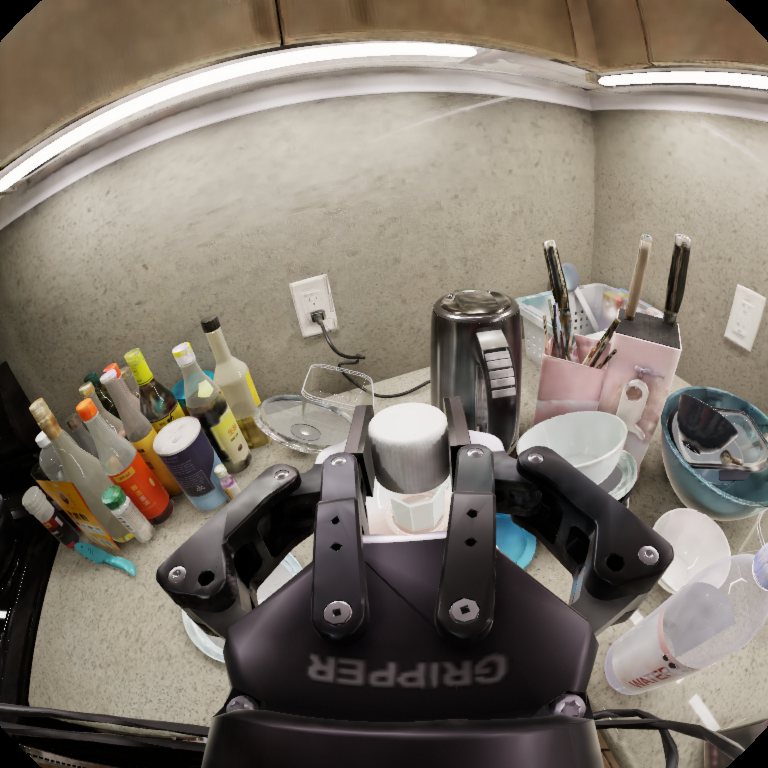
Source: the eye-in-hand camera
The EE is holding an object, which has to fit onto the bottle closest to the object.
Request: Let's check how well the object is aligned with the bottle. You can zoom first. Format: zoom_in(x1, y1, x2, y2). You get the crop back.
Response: zoom_in(320, 370, 520, 570)
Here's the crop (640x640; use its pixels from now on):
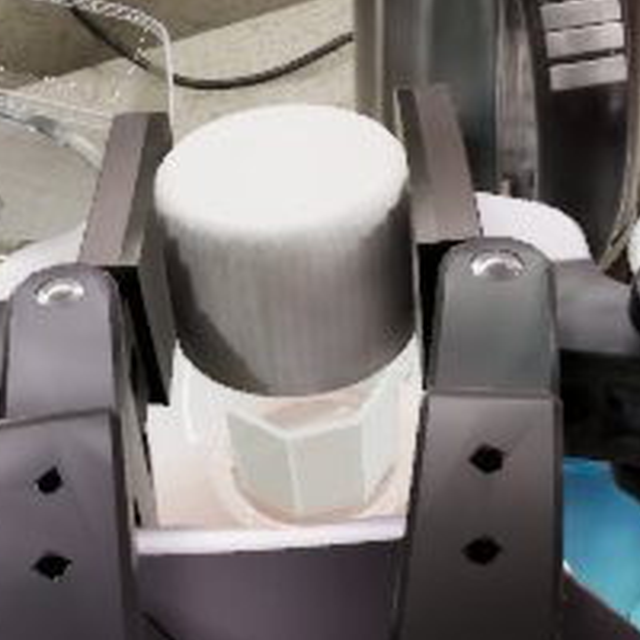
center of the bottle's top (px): [304, 363]
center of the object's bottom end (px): [297, 317]
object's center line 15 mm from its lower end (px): [287, 223]
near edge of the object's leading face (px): [307, 400]
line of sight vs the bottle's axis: 40 degrees
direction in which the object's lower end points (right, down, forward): [0.13, 0.90, 0.42]
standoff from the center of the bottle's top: 15 mm
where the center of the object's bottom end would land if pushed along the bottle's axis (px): [306, 389]
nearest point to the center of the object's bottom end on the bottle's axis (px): [295, 290]
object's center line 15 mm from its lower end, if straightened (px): [286, 235]
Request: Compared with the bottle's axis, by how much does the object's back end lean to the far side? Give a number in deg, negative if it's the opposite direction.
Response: +9
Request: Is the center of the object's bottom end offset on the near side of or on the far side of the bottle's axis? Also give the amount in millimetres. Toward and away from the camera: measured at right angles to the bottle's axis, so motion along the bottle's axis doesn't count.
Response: 5 mm to the near side
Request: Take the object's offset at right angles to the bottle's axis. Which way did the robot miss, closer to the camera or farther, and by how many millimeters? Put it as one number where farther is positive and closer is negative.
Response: -5 mm
